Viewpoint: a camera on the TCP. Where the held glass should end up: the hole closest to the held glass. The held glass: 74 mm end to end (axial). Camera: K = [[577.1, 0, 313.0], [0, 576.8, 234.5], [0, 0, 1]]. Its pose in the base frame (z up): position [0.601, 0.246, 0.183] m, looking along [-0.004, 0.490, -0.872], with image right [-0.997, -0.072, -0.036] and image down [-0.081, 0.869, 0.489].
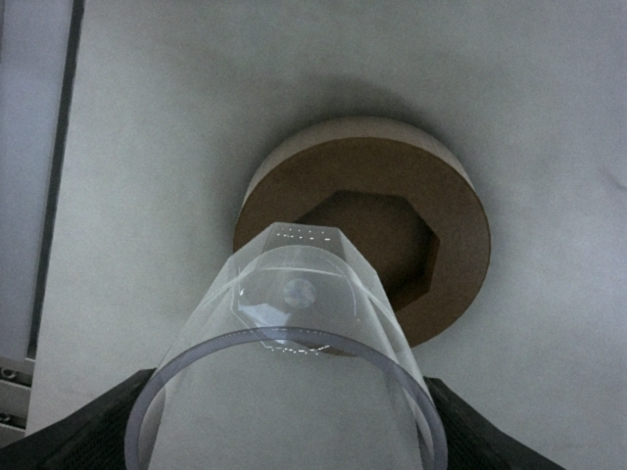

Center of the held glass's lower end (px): [300, 291]
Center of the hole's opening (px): [360, 259]
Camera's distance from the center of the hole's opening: 19.2 cm
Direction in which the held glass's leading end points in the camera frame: [0.02, -0.39, 0.92]
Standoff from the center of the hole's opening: 11.9 mm
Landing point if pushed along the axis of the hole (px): [302, 271]
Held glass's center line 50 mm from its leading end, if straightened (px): [288, 409]

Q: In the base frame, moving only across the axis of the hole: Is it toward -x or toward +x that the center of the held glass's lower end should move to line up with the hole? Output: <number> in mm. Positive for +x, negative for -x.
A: -19.0

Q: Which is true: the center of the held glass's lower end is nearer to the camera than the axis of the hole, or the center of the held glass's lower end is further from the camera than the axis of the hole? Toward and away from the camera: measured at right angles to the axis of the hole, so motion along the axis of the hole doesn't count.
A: Further

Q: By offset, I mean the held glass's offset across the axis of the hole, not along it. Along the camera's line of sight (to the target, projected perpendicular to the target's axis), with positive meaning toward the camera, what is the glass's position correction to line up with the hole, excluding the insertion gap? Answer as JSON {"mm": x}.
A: {"mm": 4.8}

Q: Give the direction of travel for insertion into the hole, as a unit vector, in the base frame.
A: [0.00, 0.00, -1.00]

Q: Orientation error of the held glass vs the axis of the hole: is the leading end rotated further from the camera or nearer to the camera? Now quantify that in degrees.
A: Further, 7°

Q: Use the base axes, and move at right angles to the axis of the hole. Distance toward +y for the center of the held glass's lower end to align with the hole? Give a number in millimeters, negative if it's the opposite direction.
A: -6.2

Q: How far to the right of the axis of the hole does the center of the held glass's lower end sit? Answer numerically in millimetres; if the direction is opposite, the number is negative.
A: -19.4

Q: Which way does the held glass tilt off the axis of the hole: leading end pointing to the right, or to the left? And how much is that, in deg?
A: Left, 1°
